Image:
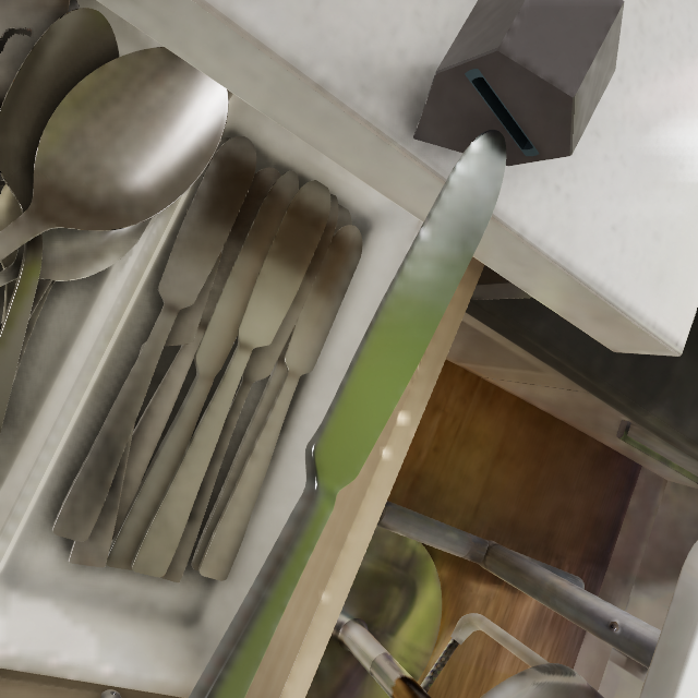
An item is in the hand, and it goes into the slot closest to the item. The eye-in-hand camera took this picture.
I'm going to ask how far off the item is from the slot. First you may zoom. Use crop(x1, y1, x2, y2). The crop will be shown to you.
crop(280, 10, 670, 400)
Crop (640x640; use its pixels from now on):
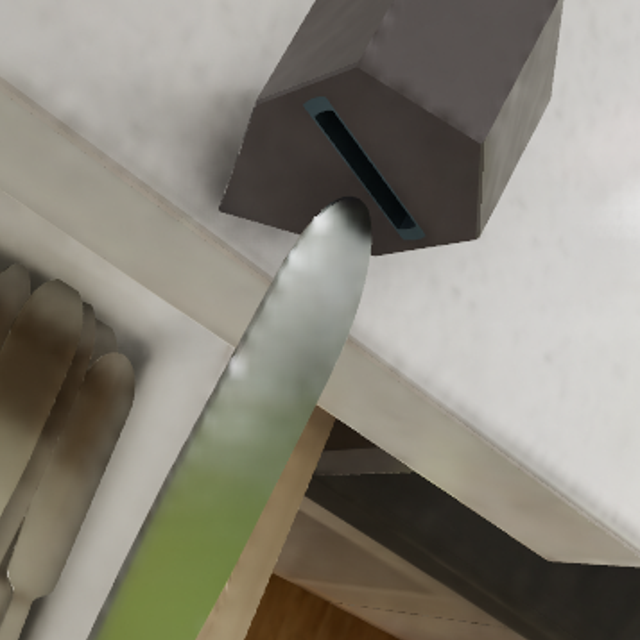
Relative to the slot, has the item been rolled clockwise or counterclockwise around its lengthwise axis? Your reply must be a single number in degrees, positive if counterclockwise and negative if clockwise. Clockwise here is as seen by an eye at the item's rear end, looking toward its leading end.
-16
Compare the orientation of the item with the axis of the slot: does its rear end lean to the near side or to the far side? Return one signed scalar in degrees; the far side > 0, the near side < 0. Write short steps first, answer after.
Leading end at (365, 210)
50 mm back along its center line: (228, 475)
If it were straight, that would be at (219, 477)
The difference has a component of 6.1 px to the near side
At about 2.2 px/mm, that's 6.1 / 2.2 = 2.8 mm
Its rear end leans asin(2.8 / 50) = 3° that way, so its leading end points to the far side
Final answer: -3
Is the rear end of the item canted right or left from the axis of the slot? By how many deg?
Right, 1°
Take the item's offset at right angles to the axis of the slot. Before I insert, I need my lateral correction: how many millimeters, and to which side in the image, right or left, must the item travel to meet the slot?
2.7 mm, left
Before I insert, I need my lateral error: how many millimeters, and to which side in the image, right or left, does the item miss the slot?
2.7 mm, right
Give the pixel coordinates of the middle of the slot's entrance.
(366, 173)
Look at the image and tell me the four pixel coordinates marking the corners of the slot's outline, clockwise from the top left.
(312, 115), (331, 108), (417, 227), (398, 230)
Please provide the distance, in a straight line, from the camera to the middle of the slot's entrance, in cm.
16.6 cm
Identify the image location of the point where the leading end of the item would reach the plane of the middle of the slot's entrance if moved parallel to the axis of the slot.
(382, 180)
